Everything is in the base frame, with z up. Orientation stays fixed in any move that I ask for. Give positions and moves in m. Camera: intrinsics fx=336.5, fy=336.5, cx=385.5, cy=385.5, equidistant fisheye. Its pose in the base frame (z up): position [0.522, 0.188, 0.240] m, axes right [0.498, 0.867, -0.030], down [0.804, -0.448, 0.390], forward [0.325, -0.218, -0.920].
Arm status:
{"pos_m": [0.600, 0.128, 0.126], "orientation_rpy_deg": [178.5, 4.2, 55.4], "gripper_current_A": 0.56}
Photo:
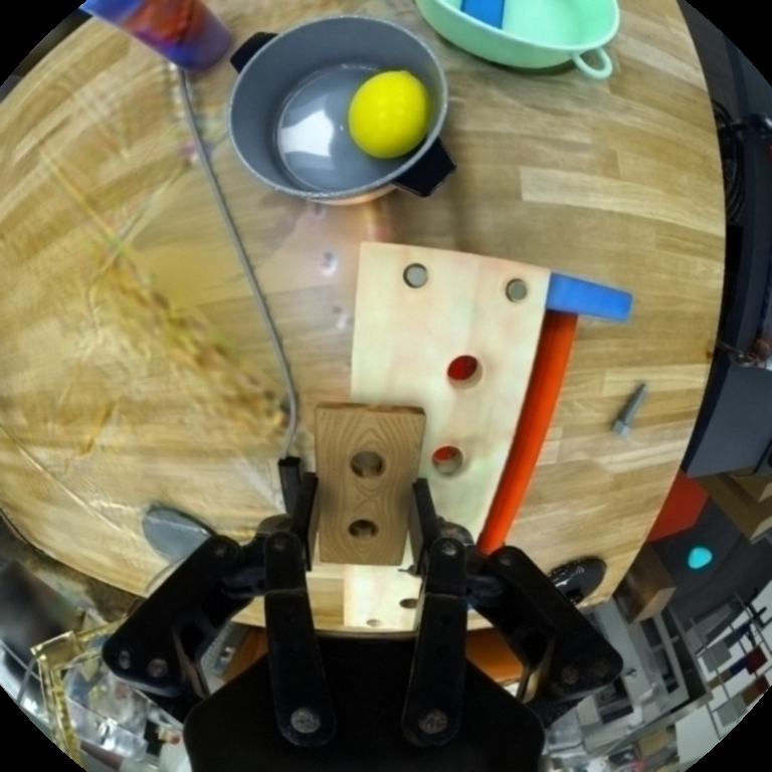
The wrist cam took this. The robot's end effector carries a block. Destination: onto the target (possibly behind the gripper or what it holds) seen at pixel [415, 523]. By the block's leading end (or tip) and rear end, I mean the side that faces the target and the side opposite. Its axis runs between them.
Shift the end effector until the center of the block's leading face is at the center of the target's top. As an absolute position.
[0.633, 0.137, 0.121]
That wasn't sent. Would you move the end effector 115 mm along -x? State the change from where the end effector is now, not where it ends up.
[-0.115, 0.000, 0.000]
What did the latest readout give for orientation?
[178.5, 4.2, 55.4]
